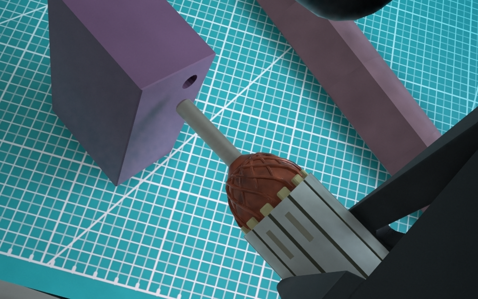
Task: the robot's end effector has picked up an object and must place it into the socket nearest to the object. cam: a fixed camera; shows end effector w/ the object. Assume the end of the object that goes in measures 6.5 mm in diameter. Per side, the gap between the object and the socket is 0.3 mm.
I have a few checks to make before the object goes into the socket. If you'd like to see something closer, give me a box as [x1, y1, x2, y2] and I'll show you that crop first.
[90, 40, 240, 190]
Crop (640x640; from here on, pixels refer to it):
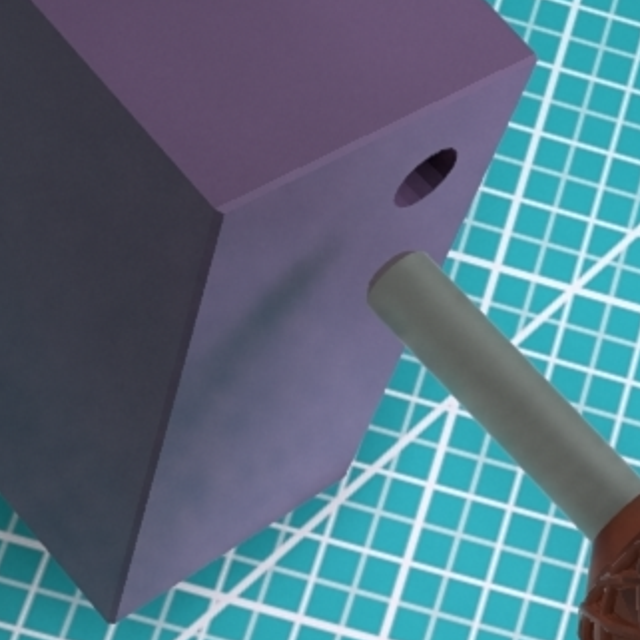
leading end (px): (389, 272)
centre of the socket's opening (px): (425, 178)
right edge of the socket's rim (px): (456, 150)
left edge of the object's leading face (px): (361, 299)
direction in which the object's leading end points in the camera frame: [-0.68, -0.71, 0.15]

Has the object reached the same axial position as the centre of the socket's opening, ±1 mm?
no
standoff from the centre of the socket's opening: 5.8 mm
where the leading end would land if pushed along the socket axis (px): (345, 223)

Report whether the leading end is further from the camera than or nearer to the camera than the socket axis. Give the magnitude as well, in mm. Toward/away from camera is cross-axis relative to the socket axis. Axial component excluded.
4.8 mm nearer

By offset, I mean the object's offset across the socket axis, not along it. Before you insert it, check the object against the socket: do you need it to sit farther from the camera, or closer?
Farther

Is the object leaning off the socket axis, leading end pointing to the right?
no

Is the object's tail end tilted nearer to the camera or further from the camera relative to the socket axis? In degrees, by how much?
0°
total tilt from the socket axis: 2°
